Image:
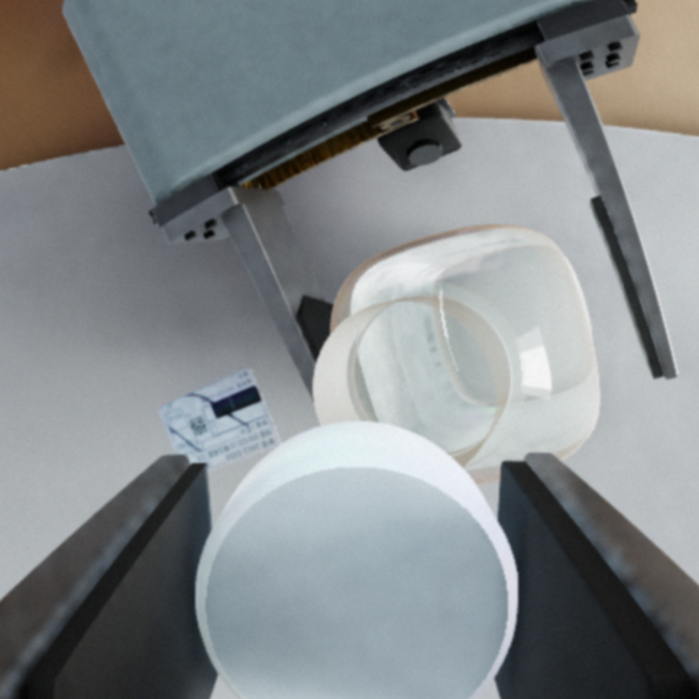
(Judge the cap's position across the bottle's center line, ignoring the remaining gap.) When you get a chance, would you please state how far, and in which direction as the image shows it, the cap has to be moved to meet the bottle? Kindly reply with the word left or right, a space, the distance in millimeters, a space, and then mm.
left 2.8 mm
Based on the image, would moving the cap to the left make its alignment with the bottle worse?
No
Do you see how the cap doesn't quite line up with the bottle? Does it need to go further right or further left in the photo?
It needs to go further left.
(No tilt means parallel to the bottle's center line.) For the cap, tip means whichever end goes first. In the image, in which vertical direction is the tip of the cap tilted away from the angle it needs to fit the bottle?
Down
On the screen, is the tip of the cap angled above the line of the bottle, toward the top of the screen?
No
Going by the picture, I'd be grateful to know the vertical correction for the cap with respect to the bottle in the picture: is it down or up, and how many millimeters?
Up, 16.6 mm
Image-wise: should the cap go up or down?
Up
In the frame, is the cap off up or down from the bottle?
down
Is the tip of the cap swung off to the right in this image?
No.
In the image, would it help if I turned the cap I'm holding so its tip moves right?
Yes
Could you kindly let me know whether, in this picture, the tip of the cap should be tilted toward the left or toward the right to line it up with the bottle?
The tip should be tilted toward the right.
